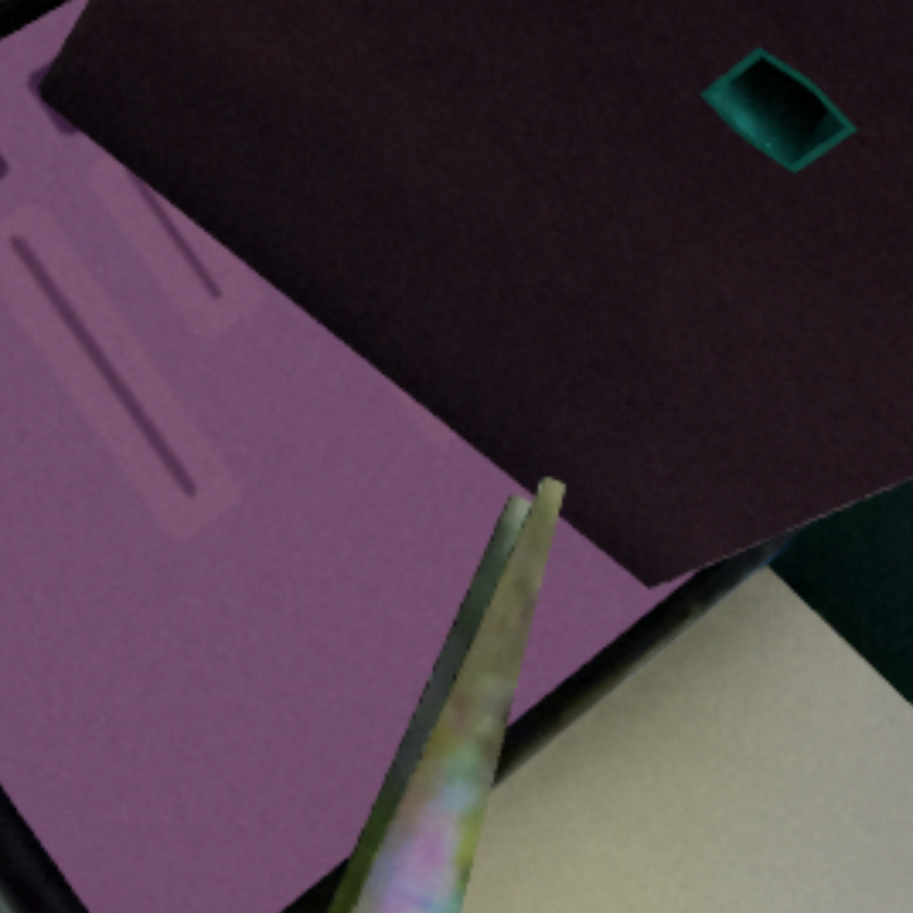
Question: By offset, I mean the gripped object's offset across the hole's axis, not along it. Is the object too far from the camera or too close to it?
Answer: Too far from the camera, by 8 mm.

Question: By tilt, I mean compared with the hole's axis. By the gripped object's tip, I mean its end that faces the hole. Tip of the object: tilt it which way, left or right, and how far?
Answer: 15° to the right

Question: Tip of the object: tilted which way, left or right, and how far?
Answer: 15° to the left

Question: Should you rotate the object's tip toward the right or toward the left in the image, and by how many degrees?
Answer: Toward the right, 15°

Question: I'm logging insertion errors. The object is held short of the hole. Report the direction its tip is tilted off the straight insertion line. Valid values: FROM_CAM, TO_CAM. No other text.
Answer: TO_CAM
